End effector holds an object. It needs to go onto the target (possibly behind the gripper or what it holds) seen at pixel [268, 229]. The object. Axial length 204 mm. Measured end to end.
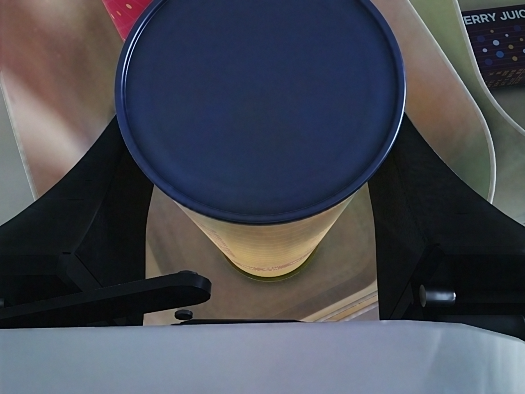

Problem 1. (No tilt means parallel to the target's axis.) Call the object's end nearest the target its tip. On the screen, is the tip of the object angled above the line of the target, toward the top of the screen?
Yes
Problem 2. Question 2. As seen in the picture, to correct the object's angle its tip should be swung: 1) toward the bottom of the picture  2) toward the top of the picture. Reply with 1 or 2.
1
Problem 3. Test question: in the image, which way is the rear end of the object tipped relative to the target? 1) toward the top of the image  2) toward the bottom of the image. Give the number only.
2
